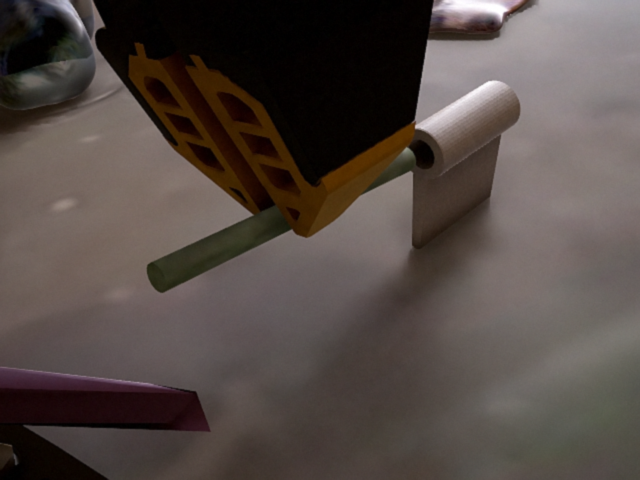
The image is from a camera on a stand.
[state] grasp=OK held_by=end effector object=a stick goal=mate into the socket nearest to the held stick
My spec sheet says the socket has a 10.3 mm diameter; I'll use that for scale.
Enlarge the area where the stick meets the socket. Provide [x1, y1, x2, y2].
[370, 110, 470, 210]
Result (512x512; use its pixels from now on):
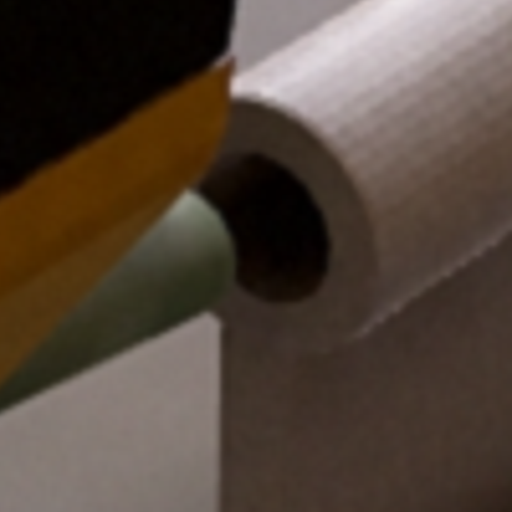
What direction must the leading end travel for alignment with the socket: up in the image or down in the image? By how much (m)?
down, 0.001 m
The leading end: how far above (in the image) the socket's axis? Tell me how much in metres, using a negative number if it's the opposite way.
0.001
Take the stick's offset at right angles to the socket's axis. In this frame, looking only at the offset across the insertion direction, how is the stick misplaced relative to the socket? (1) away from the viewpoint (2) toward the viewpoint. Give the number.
2
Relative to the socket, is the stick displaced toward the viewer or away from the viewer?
Toward the viewer
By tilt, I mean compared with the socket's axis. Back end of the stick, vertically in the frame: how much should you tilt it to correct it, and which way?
4.9°, down
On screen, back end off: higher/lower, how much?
Higher, 4.9°
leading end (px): (184, 251)
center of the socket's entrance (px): (263, 228)
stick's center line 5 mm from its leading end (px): (133, 275)
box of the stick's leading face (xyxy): [134, 189, 236, 312]
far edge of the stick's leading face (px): (145, 276)
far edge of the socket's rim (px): (214, 259)
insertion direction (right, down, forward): [0.68, -0.45, 0.57]
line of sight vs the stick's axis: 43.5°
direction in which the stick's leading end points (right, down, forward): [0.69, -0.36, 0.62]
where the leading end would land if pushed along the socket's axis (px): (263, 200)
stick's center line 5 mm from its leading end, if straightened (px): (133, 283)
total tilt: 6.3°
